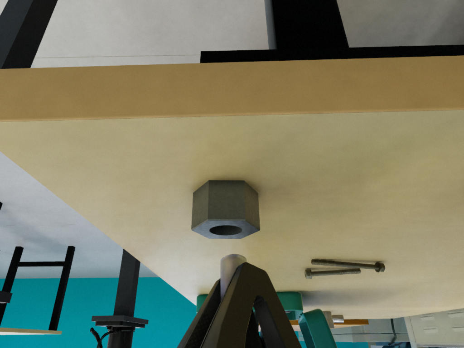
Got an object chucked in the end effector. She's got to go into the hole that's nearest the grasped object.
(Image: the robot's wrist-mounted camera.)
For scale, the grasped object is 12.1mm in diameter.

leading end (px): (233, 260)
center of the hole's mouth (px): (225, 230)
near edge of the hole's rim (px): (225, 225)
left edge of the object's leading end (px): (220, 260)
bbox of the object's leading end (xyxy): [220, 253, 246, 266]
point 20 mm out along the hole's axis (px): (225, 275)
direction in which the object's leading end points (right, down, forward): [-0.04, -0.70, 0.71]
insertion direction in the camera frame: [-0.01, -0.88, 0.47]
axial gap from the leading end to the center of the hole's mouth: 12.5 mm
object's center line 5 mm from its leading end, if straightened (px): (233, 271)
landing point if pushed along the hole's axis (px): (233, 233)
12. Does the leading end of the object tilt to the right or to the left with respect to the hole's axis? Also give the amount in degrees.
left, 1°
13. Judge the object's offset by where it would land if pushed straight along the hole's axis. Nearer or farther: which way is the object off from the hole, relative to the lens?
Farther
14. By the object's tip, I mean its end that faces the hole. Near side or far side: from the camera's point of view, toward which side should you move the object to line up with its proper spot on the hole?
Near side
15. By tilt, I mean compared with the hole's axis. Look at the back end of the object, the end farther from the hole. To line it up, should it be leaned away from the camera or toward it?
Away
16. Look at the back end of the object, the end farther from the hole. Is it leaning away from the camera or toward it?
Toward it
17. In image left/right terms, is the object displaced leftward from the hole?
No
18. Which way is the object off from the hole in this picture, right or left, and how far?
Right, 3.4 mm
